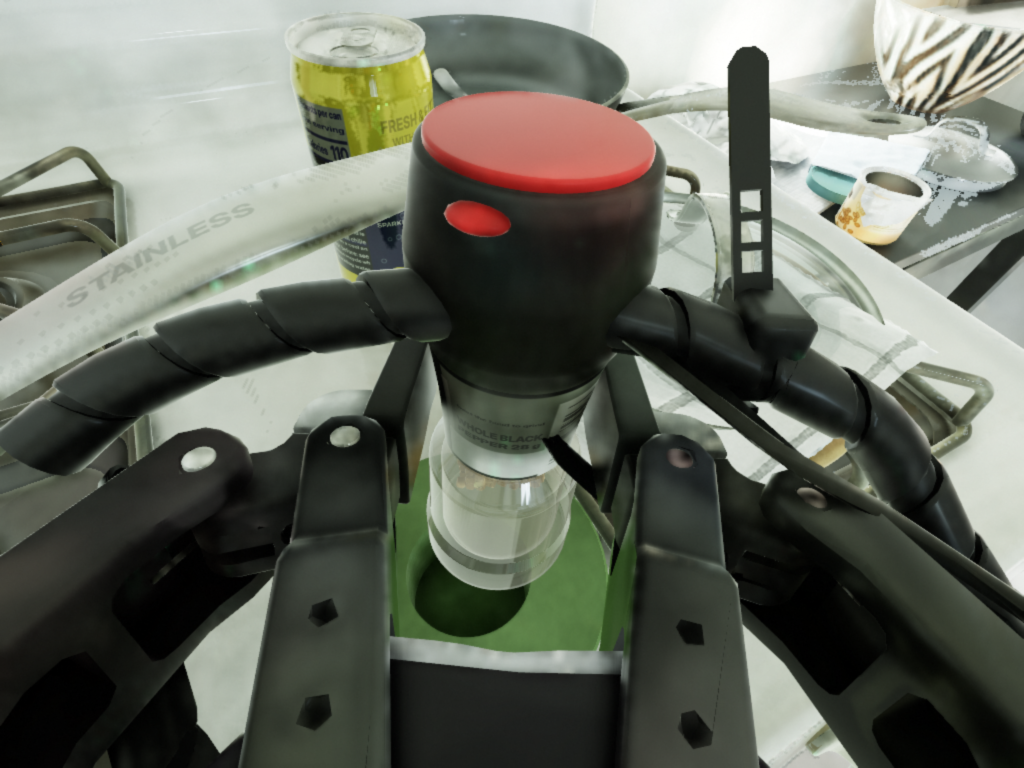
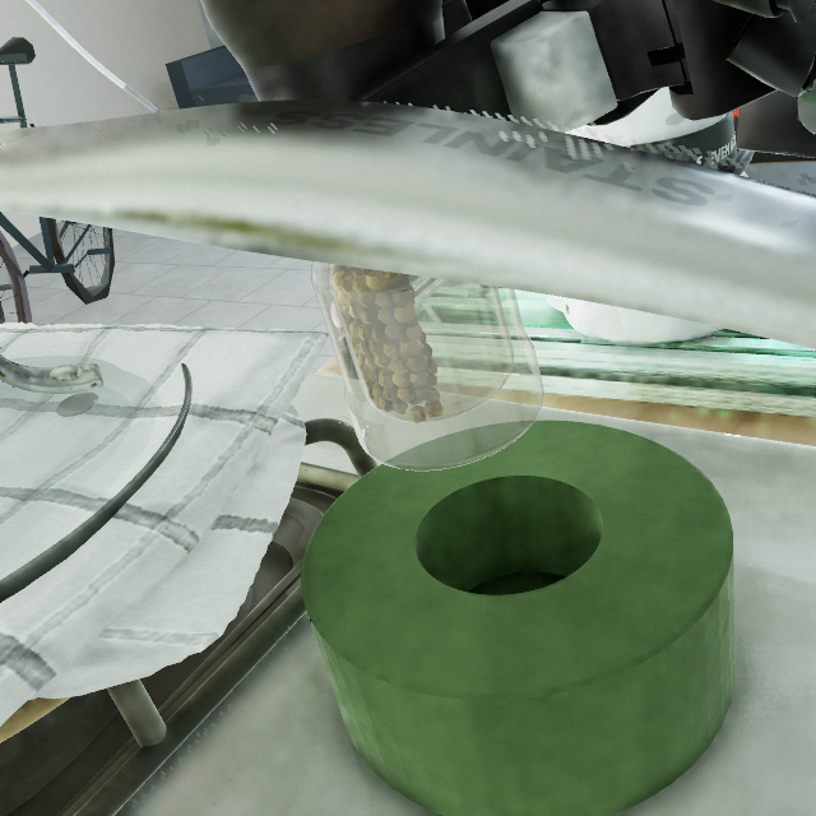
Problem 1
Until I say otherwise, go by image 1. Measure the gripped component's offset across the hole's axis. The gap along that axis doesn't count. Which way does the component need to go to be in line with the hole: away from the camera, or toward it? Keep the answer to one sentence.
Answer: It needs to go toward the camera.
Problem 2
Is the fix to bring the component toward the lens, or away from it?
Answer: Toward the lens, 3.9 mm.
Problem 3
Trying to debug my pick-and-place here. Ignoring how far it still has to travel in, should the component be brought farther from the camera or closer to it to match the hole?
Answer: Closer
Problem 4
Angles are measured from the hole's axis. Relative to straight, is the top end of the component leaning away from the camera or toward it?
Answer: It leans 4 degrees away from the camera.
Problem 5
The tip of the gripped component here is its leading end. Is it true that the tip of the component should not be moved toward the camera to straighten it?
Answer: Yes
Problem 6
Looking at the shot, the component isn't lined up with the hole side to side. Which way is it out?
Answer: Right
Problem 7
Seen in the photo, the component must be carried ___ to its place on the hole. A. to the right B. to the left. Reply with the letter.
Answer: B
